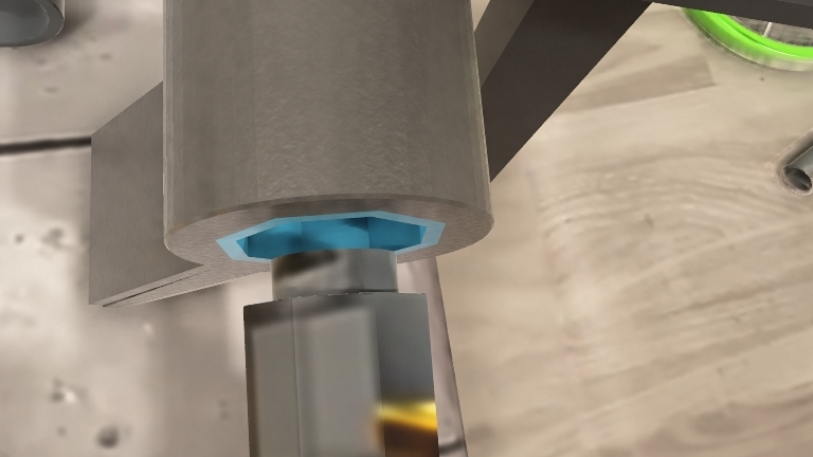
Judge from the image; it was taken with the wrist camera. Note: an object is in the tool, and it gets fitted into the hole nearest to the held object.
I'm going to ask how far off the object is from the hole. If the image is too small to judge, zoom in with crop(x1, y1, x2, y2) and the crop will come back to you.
crop(160, 27, 590, 457)
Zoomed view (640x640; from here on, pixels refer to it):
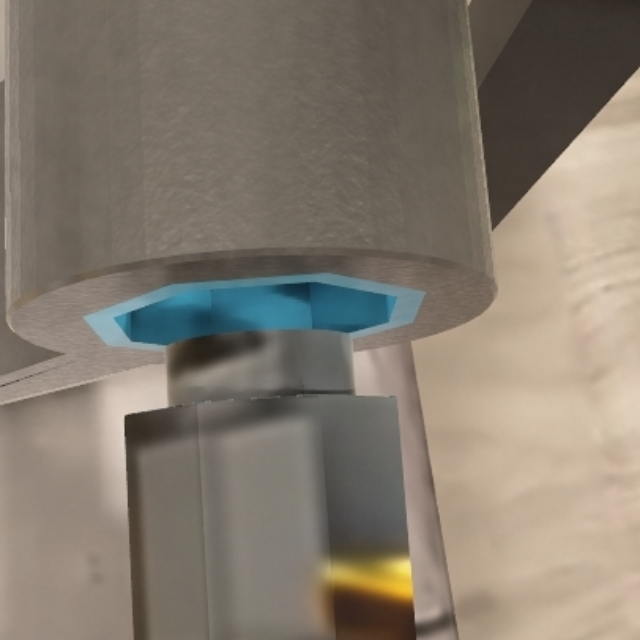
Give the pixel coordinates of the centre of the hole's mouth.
(258, 320)
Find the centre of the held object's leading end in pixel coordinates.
(258, 341)
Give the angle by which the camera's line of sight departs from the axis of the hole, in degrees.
77.5 deg
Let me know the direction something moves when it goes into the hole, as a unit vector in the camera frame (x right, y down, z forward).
[-0.08, -0.97, 0.23]
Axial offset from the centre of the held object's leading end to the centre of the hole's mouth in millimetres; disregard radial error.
2.6 mm
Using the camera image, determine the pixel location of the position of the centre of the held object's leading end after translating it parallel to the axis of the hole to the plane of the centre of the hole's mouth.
(257, 320)
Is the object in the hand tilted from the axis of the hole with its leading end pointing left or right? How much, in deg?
Left, 0.2 deg
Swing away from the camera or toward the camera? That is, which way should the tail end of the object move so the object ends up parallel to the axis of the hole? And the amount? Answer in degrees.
Toward, 4.8 deg
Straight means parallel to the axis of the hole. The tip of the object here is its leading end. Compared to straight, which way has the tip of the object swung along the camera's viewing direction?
Toward the camera
